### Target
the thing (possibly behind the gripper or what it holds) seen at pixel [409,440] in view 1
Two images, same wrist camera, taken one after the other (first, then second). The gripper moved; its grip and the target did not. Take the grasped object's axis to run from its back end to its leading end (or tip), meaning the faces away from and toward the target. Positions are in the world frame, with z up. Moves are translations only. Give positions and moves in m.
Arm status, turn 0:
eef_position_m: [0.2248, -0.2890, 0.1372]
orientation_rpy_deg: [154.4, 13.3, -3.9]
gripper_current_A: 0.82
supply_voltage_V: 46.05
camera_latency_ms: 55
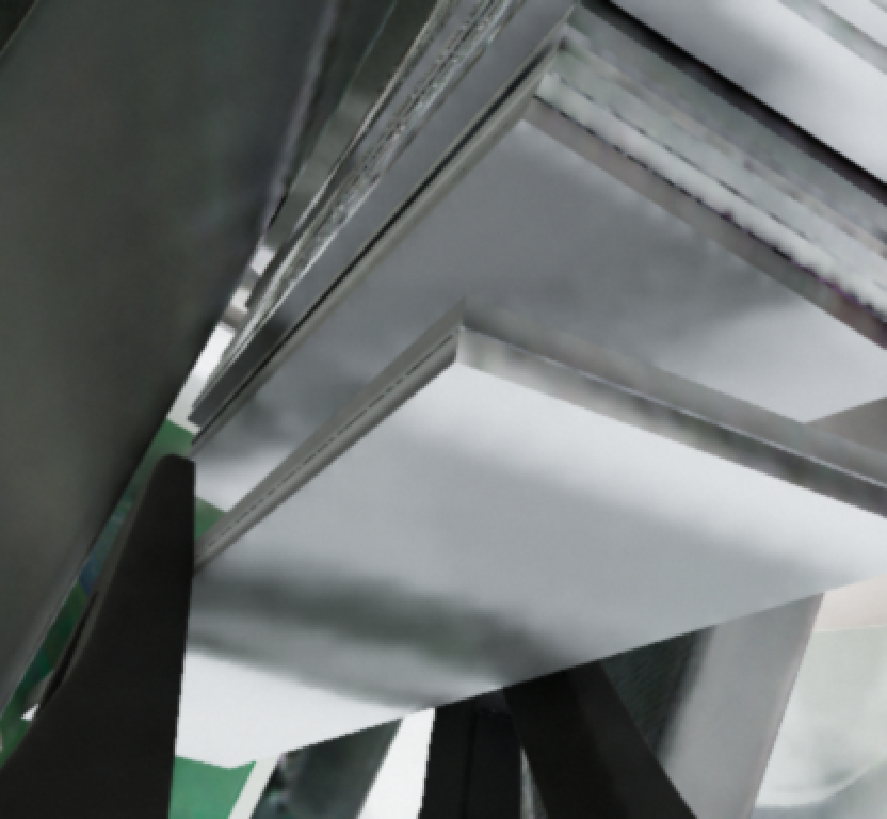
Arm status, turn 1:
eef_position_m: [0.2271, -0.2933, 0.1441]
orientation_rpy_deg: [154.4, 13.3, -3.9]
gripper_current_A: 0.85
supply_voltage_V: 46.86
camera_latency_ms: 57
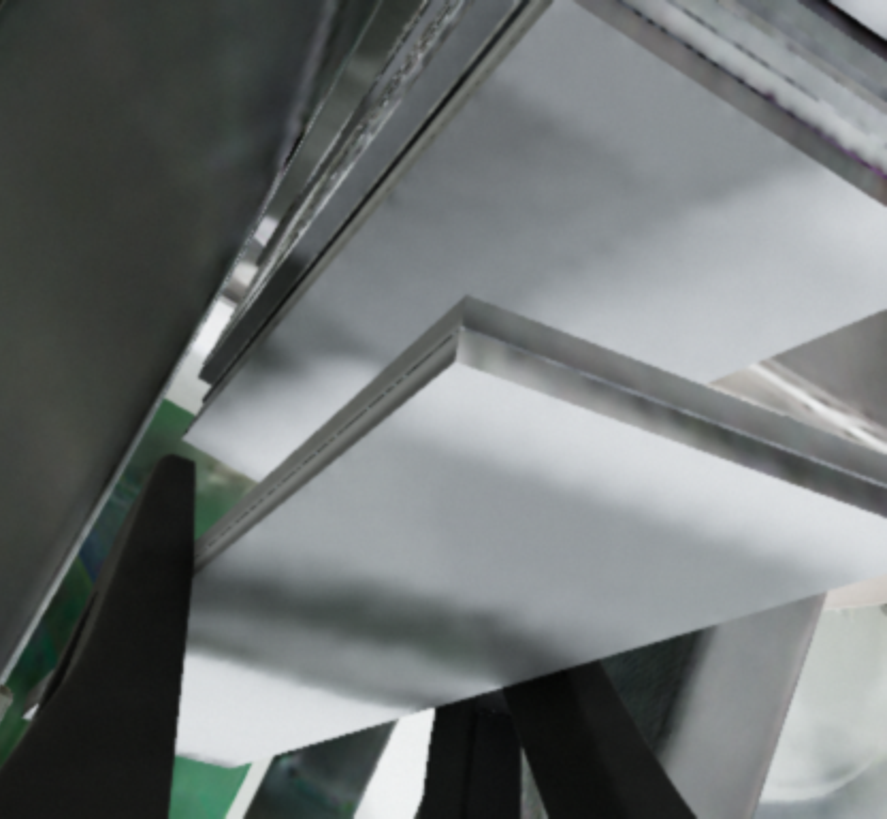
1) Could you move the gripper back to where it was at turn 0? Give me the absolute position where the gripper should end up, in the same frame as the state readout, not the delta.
[0.2248, -0.2890, 0.1372]

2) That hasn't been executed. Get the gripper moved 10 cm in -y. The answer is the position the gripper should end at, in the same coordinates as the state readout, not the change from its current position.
[0.2271, -0.3933, 0.1441]
